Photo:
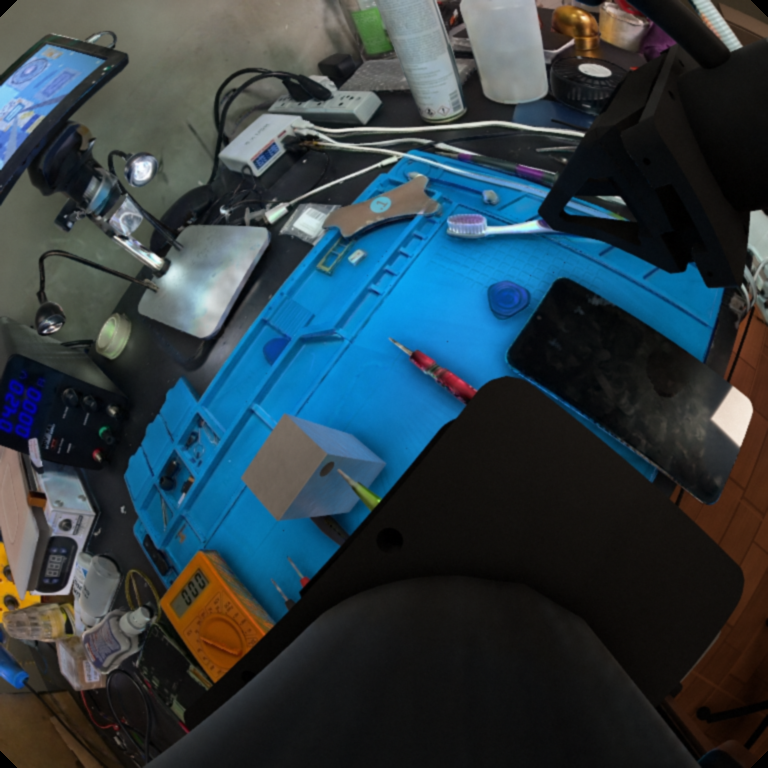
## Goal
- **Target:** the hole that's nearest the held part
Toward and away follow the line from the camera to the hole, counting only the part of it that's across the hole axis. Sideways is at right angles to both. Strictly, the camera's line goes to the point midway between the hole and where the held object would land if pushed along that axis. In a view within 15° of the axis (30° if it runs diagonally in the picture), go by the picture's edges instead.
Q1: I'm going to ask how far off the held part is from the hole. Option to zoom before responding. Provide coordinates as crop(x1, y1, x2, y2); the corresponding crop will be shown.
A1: crop(300, 430, 400, 530)
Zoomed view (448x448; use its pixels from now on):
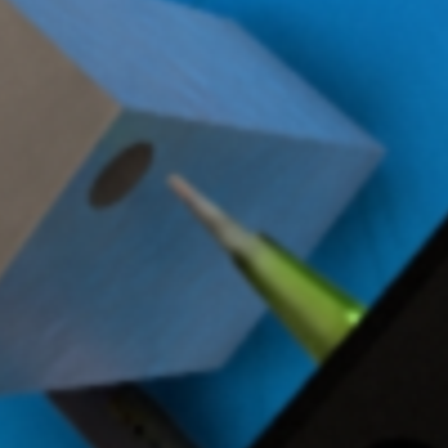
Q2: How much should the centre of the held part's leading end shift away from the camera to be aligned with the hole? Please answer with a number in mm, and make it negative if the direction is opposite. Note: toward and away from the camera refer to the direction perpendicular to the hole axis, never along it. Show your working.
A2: Leading end at (170, 177), hole at (121, 175)
Gap along the axis ≈ 3.0 mm
Pushed straight in, it lands at (150, 159)
Its miss has a component of 10.1 px farther from the camera
Scale that way ≈ 3.97 px/mm
Offset = 10.1 / 3.97 = 2.5 mm
Answer: -2.5
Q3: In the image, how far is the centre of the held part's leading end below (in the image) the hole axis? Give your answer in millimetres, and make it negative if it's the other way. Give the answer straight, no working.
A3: -3.2
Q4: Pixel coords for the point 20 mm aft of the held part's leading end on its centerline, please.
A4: (312, 309)
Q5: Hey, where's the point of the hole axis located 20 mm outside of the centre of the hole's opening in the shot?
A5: (263, 306)
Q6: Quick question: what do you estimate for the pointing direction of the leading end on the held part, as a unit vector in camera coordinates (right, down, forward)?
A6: [-0.72, -0.55, 0.42]
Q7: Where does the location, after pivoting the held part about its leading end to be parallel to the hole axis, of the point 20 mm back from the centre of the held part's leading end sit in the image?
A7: (313, 306)
